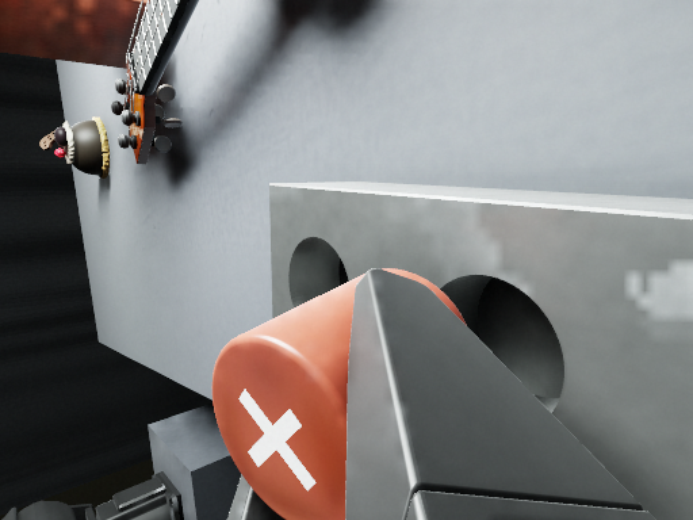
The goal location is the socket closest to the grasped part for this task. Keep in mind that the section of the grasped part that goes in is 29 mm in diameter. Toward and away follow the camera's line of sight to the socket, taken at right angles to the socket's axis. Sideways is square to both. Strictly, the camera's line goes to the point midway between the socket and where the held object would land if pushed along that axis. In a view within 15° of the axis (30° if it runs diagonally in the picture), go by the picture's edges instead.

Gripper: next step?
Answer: Swing the grasped part's rear end 11.5° toward the top of the picture and 8.5° away from the viewer, pivoting on its leading end. Move the grasped part 7 mm toward the bottom of the picture and 7 mm toward the viewer. Then guide it straight in.
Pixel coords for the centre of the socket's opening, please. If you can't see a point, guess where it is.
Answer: (483, 352)
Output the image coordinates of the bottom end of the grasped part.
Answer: (401, 340)
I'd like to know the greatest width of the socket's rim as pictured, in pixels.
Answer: 169 px
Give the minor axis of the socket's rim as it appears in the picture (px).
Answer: 129 px
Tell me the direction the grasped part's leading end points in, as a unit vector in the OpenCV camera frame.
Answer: [0.61, -0.24, 0.76]
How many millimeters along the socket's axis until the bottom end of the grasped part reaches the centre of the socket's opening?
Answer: 11 mm
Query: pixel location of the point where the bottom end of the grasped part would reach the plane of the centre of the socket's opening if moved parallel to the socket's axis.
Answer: (440, 326)
